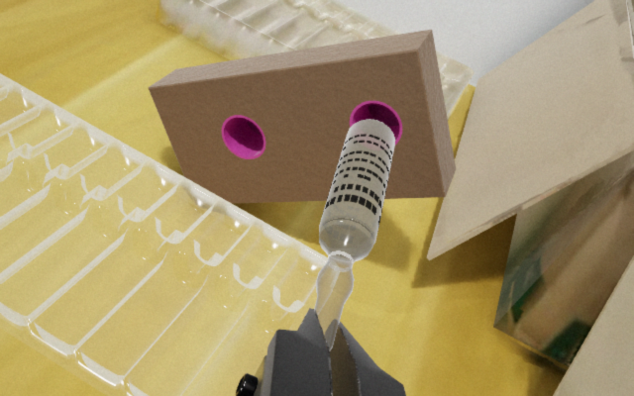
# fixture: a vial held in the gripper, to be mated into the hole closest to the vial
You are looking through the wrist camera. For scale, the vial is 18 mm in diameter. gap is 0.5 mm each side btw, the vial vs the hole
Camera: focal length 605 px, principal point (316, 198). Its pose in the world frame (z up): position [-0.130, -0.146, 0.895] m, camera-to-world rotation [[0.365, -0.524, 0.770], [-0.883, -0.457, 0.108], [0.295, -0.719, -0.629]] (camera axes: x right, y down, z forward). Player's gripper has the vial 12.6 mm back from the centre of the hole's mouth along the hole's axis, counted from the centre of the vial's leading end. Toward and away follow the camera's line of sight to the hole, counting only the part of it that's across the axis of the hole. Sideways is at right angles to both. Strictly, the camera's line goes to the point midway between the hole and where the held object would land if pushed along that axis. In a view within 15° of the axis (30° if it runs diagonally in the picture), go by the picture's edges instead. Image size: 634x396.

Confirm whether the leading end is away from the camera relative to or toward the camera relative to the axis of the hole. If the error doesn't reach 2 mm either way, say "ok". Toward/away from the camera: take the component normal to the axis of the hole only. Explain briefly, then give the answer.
Leading end at (371, 137), hole at (375, 126)
Gap along the axis ≈ 12.6 mm
Pushed straight in, it lands at (381, 122)
Its miss has a component of 6.2 px toward the camera
Scale that way ≈ 2.29 px/mm
Offset = 6.2 / 2.29 = 2.7 mm
Final answer: Toward
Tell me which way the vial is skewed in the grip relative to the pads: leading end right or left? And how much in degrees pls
0°
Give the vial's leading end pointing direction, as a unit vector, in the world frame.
[0.98, 0.19, 0.08]
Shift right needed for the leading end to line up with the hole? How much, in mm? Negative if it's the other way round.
-1.0
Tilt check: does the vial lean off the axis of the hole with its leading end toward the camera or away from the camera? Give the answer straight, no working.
Toward
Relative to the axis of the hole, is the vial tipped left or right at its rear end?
Right
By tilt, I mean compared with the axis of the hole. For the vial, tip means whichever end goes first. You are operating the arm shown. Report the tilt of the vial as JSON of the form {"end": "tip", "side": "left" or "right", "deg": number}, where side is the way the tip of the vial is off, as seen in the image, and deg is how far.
{"end": "tip", "side": "left", "deg": 12}
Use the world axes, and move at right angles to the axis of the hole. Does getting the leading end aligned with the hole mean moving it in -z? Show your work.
Move right ≈ -1.0 mm, along [0.00, -0.99, -0.14]
Move away from the camera ≈ 2.7 mm, along [0.00, 0.14, -0.99]
z: -1.0 × -0.14 + 2.7 × -0.99 = -2.5 mm
Final answer: Yes
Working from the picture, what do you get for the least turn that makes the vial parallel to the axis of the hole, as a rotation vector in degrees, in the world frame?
[0, 5, -11]
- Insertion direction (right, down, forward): [0.37, -0.52, 0.77]
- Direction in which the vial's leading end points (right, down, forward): [0.21, -0.66, 0.72]
